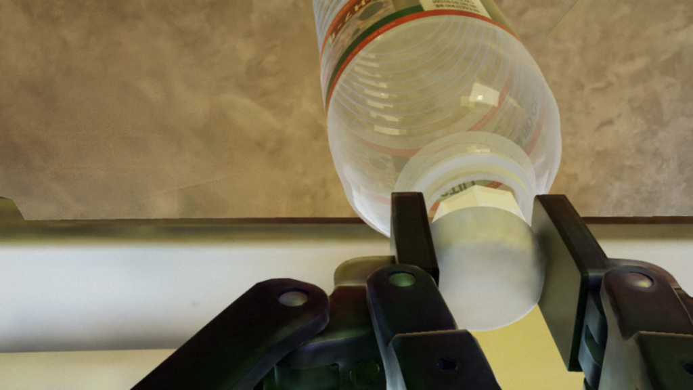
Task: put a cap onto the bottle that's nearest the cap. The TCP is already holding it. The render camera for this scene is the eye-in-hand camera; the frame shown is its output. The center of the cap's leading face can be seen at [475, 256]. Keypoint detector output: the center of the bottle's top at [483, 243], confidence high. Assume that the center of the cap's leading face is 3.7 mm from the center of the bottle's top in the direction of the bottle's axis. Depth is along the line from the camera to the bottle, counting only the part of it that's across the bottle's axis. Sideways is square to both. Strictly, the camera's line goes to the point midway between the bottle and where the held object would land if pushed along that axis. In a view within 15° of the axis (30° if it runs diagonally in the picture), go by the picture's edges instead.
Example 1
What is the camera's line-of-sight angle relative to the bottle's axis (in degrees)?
41°
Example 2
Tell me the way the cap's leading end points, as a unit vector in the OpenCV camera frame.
[0.01, -0.56, 0.83]
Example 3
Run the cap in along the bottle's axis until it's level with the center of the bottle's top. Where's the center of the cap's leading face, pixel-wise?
[471, 246]
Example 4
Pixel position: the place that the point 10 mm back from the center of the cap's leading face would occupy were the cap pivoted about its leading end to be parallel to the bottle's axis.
[485, 285]
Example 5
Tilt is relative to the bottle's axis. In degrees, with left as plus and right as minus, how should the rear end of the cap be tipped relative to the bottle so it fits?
-5°
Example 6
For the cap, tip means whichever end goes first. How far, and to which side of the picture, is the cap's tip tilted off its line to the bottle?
5° to the right
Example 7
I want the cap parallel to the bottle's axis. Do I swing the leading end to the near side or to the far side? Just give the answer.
Near side
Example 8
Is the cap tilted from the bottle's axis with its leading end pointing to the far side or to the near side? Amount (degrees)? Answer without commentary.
Far side, 2°
